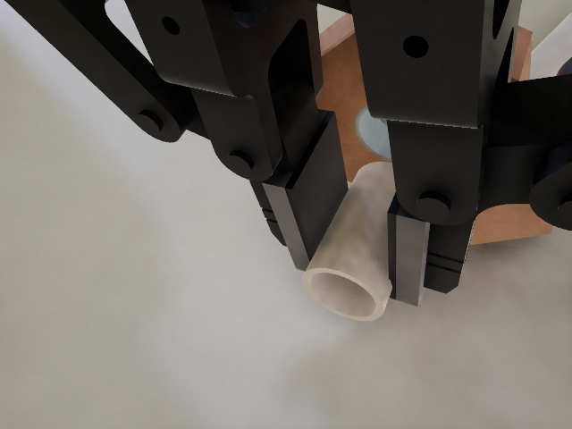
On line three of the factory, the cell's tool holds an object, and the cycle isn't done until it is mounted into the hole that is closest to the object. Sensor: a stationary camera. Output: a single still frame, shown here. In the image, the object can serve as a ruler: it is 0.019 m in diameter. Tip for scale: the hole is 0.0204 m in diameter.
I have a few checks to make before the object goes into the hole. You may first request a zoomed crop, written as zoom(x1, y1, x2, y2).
zoom(240, 80, 520, 360)
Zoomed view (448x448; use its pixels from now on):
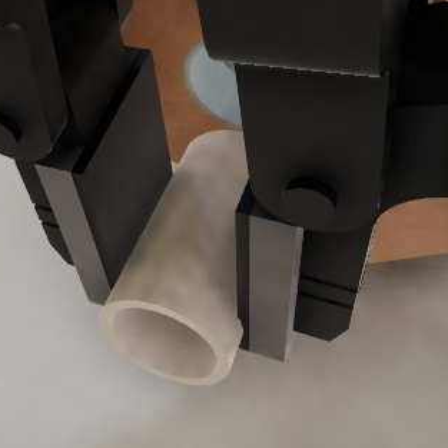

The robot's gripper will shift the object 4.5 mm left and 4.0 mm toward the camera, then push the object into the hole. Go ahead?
No. Tilt the object's rear end 5° away from the camera, pivoting on its leading end. Then make that move, and guide it straight in.
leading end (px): (239, 174)
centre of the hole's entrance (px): (247, 85)
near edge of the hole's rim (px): (265, 43)
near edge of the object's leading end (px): (257, 136)
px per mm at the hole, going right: 6.0
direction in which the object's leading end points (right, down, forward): [0.44, -0.72, 0.54]

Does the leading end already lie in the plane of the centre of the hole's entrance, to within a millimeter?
no
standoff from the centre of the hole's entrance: 14.9 mm
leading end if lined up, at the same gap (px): (218, 150)
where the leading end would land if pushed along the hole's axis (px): (266, 110)
